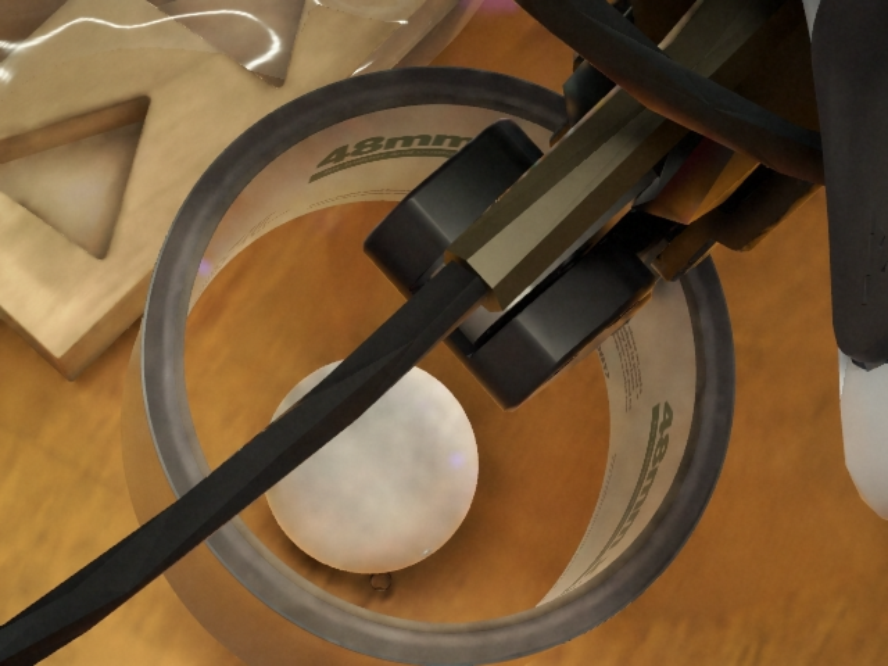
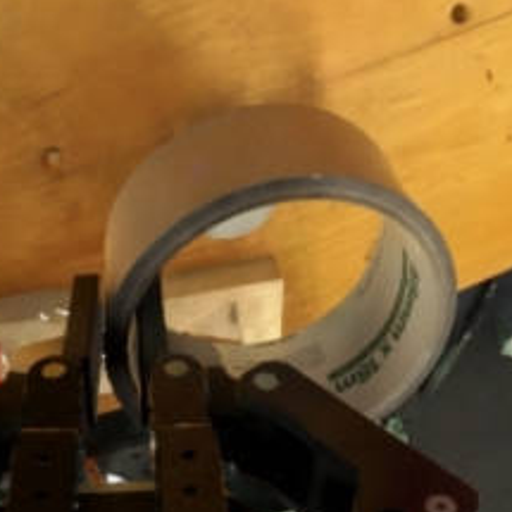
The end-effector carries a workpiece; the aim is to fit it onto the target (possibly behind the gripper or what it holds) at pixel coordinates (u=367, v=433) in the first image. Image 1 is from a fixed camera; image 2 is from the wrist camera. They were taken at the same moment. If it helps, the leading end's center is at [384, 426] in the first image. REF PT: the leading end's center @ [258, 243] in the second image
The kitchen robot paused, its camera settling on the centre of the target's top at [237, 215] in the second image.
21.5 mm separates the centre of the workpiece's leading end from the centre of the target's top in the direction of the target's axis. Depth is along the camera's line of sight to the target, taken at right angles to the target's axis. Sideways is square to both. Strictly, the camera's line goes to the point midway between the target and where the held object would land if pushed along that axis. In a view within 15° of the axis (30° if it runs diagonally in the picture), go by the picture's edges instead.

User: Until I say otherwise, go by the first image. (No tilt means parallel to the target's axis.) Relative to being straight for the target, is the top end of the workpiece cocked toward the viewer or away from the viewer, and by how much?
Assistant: Toward the viewer, 5°

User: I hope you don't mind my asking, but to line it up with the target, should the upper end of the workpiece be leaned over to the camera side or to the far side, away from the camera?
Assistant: Far side

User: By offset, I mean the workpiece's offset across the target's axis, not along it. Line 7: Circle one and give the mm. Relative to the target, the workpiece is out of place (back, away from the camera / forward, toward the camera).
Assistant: Forward, toward the camera, 5.7 mm

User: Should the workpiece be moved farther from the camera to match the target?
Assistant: Yes

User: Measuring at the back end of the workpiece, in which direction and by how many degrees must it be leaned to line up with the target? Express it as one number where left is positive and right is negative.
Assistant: +10°

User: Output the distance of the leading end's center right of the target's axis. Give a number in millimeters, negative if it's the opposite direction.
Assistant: 3.0
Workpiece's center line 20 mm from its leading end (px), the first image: [404, 399]
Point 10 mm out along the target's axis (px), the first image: [365, 416]
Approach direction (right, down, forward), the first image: [0.00, 0.33, 0.94]
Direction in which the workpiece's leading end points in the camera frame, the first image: [-0.19, 0.26, 0.95]
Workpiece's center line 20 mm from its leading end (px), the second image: [270, 279]
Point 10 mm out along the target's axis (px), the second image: [244, 235]
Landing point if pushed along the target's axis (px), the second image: [241, 199]
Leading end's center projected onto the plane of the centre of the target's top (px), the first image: [386, 463]
